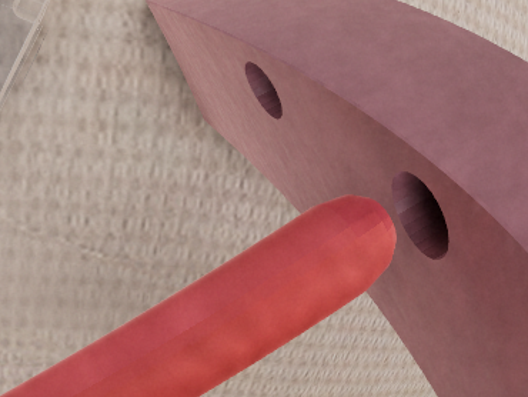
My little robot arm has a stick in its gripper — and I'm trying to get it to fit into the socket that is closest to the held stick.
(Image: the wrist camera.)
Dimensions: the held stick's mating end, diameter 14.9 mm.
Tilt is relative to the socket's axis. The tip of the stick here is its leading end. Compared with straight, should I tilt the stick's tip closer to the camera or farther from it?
Closer to the camera.
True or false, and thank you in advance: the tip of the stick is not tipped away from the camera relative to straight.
False
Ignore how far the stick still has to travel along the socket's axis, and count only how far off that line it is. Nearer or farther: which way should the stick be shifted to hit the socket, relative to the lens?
Farther
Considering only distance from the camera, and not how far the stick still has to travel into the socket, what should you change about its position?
Move it farther from the camera
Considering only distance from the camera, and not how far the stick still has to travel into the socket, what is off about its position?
It is too close to the camera
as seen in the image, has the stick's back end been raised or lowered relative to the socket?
it's been lowered.
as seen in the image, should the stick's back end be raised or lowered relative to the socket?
it should be raised.
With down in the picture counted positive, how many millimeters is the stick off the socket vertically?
-2 mm
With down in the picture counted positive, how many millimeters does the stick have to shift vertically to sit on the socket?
2 mm
